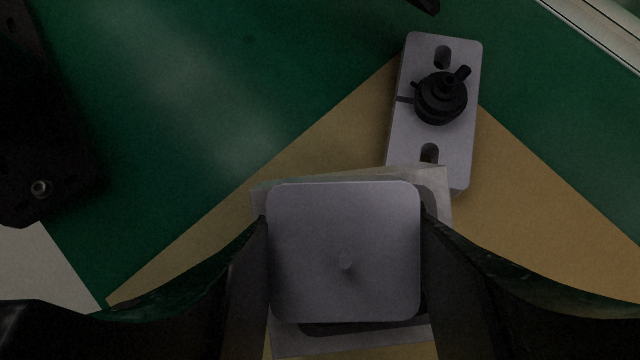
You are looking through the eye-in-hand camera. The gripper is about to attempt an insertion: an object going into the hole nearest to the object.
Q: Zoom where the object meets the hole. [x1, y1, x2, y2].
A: [160, 50, 470, 360]
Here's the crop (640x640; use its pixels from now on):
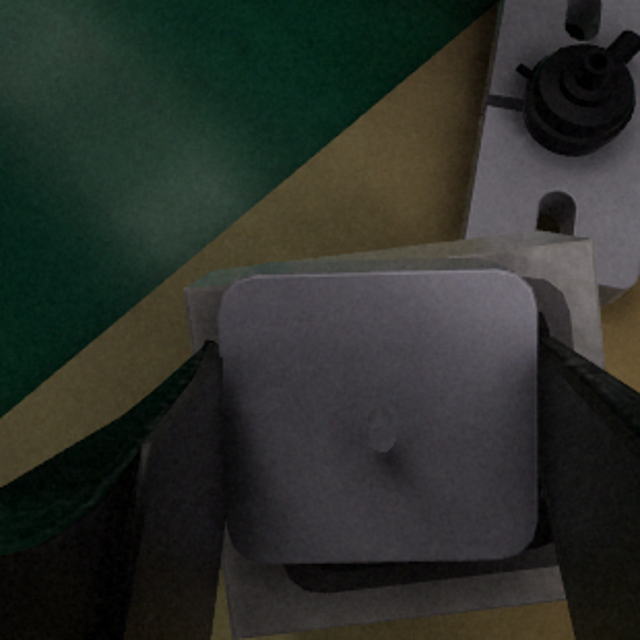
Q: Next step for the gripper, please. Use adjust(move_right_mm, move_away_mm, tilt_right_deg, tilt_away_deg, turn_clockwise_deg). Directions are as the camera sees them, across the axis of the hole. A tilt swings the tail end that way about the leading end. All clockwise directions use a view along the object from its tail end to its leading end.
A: adjust(6.4, 14.3, 1, 0, -5)
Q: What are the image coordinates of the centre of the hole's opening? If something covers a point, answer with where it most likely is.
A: (423, 438)
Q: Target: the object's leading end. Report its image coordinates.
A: (374, 389)
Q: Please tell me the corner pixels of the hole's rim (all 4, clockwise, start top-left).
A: (273, 329), (546, 295), (570, 544), (305, 576)
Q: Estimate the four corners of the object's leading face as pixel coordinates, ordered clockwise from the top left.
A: (232, 263), (512, 256), (513, 511), (242, 516)
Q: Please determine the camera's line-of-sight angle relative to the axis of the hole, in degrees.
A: 19°
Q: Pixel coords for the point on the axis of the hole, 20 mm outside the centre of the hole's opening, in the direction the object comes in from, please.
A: (437, 472)
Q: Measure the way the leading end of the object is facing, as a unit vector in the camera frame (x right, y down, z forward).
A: [0.02, -0.10, 0.99]
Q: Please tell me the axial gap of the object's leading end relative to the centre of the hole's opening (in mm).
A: 5 mm
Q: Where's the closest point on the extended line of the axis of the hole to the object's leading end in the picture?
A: (426, 445)
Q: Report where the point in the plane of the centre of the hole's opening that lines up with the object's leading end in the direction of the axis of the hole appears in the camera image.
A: (373, 383)
